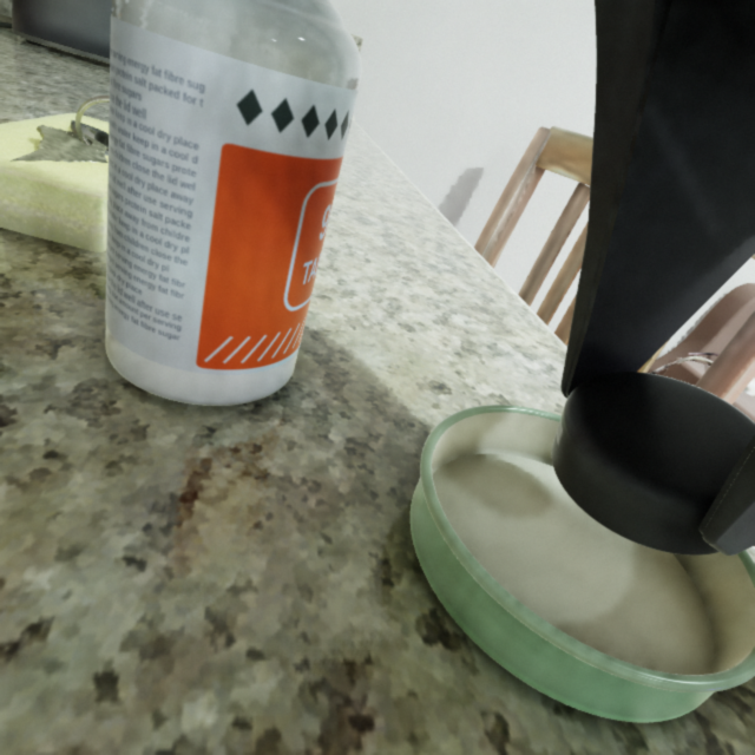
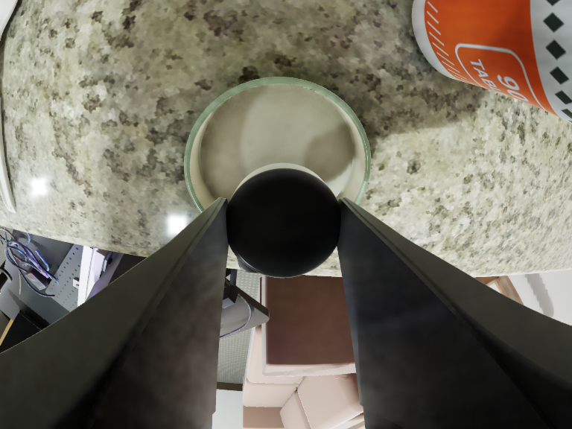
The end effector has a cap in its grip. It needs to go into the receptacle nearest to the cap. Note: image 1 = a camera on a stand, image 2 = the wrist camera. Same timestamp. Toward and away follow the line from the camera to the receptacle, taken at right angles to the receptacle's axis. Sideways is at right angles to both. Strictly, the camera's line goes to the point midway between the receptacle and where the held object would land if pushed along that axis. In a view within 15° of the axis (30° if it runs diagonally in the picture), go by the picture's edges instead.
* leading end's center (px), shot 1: (645, 475)
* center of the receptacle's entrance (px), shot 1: (589, 507)
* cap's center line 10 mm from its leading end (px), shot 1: (663, 442)
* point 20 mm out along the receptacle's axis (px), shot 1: (638, 434)
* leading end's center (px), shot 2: (282, 214)
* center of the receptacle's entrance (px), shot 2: (278, 176)
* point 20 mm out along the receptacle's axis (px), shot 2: (281, 203)
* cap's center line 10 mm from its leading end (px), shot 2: (283, 225)
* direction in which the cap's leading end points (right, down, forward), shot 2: [-0.04, -0.35, 0.93]
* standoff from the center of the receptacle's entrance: 0.0073 m
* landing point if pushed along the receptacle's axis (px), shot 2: (281, 204)
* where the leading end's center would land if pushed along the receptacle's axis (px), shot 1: (628, 500)
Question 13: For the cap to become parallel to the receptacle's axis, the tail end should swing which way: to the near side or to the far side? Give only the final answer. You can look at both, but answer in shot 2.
far side
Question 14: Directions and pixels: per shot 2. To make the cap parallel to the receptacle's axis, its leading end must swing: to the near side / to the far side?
near side
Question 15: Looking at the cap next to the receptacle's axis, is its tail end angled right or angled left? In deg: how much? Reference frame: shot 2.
0°
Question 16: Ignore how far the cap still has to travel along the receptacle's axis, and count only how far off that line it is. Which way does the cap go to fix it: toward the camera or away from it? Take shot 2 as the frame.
Toward the camera, 12.9 mm.
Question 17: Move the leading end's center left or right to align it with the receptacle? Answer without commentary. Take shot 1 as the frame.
left
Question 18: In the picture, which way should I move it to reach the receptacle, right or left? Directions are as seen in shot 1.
left
